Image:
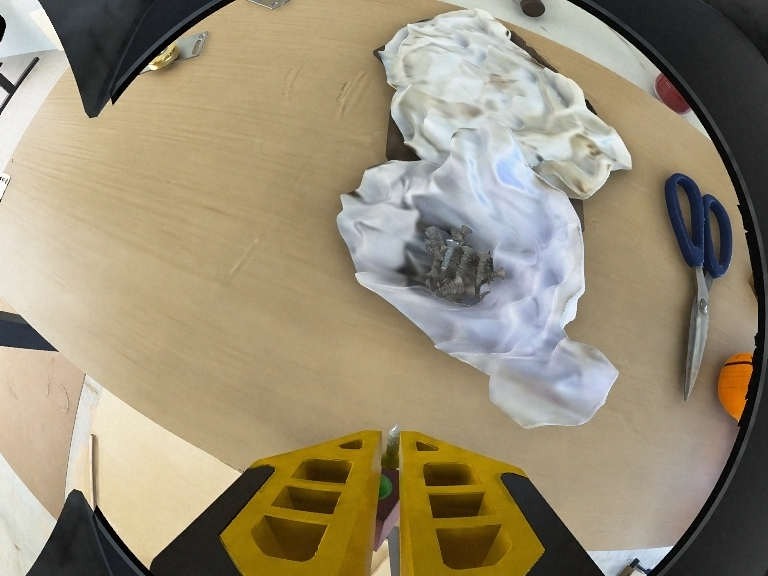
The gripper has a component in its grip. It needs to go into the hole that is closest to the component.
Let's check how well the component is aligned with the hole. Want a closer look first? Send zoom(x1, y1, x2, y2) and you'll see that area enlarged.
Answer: zoom(290, 370, 430, 510)
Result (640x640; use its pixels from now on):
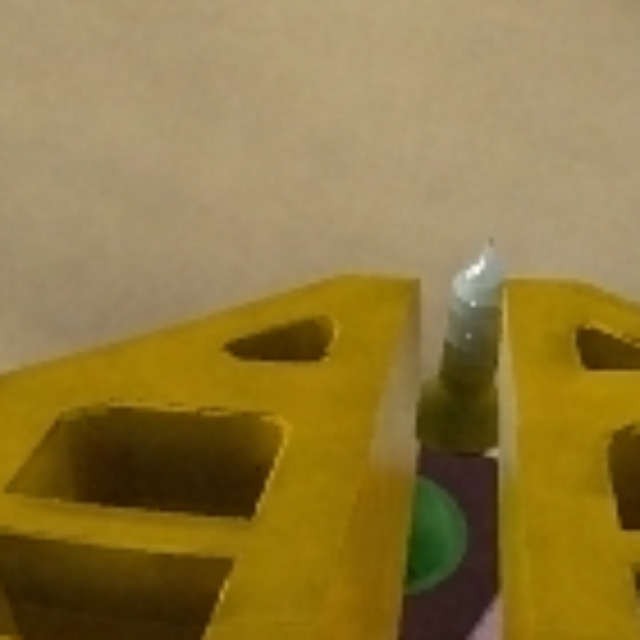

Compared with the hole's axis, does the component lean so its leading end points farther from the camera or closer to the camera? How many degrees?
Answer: 1 deg farther

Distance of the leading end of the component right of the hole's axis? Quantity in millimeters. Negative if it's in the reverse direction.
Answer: 4

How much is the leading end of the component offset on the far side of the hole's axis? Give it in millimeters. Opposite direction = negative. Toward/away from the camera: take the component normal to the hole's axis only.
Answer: -3

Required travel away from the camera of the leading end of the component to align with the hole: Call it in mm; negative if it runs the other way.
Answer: 3

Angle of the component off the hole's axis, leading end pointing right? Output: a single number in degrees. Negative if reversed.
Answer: 1

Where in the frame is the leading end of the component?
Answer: (457, 423)

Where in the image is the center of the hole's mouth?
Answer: (379, 528)

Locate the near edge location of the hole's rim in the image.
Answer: (367, 584)

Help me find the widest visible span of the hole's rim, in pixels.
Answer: 151

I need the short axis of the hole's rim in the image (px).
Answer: 110

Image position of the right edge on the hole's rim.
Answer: (454, 541)

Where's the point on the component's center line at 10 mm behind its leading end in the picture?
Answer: (477, 316)

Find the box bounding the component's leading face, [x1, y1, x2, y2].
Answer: [402, 384, 512, 463]

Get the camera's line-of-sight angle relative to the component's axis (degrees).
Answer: 43

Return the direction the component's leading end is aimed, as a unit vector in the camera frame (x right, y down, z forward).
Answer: [-0.11, 0.94, 0.32]

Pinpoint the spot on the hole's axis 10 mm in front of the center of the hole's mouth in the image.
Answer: (395, 440)

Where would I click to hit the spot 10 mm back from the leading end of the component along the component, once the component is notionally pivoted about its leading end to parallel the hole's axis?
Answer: (480, 314)

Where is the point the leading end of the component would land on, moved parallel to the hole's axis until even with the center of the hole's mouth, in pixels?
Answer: (426, 568)
